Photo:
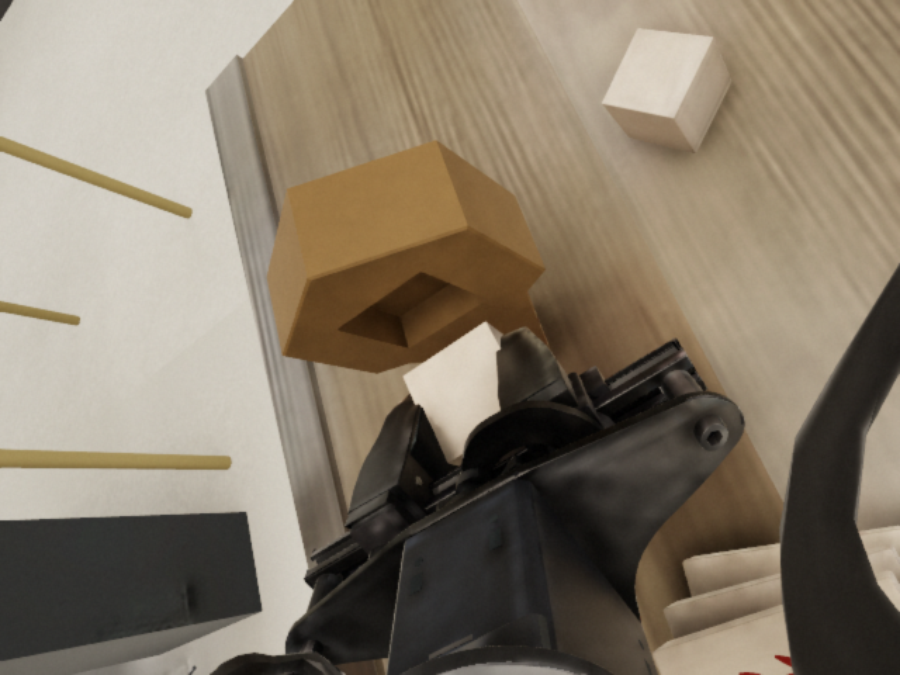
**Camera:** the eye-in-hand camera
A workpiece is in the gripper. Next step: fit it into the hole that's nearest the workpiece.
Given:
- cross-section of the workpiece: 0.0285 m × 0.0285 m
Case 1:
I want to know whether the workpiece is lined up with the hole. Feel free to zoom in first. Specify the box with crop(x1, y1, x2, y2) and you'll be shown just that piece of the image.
crop(220, 140, 590, 510)
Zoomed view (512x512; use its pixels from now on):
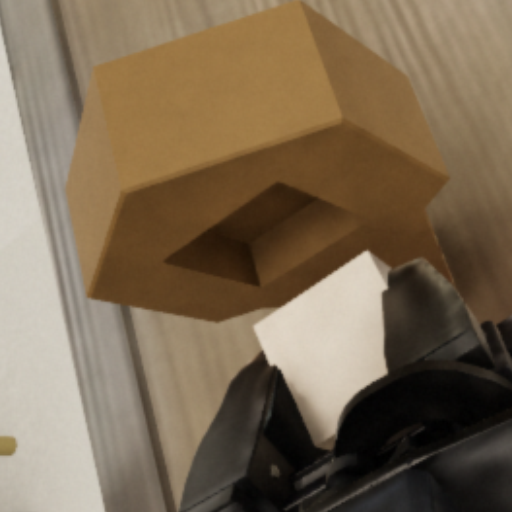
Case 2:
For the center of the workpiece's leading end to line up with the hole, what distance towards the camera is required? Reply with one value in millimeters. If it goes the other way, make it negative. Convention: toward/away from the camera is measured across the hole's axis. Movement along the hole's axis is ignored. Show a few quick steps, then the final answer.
Leading end at (338, 305), hole at (268, 240)
Gap along the axis ≈ 13.6 mm
Pushed straight in, it lands at (320, 250)
Its miss has a component of 25.0 px farther from the camera
Scale that way ≈ 2.05 px/mm
Offset = 25.0 / 2.05 = 12.2 mm
Final answer: 12.2
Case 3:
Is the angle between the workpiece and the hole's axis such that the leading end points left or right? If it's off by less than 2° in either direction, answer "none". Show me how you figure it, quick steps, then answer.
Leading end at (338, 305)
10 mm back along its center line: (357, 344)
If it were straight, that would be at (352, 348)
The difference has a component of 6.3 px right
At about 4.8 px/mm, that's 6.3 / 4.8 = 1.3 mm
Its rear end leans asin(1.3 / 10) = 7° that way, so its leading end points left
Final answer: Left
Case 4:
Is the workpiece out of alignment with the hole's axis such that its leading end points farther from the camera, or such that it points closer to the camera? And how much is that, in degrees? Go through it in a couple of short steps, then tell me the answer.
If it were straight, the workpiece would be seen about 69° from end-on
It's seen about 66° from end-on
Its rear end leans 69 - 66 = 3° closer to the camera, so its leading end points farther from the camera
Final answer: Farther, 3°
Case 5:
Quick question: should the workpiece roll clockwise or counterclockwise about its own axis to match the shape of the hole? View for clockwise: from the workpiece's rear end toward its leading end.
Counterclockwise
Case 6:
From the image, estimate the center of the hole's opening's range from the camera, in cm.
17.7 cm
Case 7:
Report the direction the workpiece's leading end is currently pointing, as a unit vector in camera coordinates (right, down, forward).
[-0.40, -0.80, 0.45]
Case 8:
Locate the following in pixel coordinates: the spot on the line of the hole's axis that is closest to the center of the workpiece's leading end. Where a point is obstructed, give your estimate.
(286, 298)
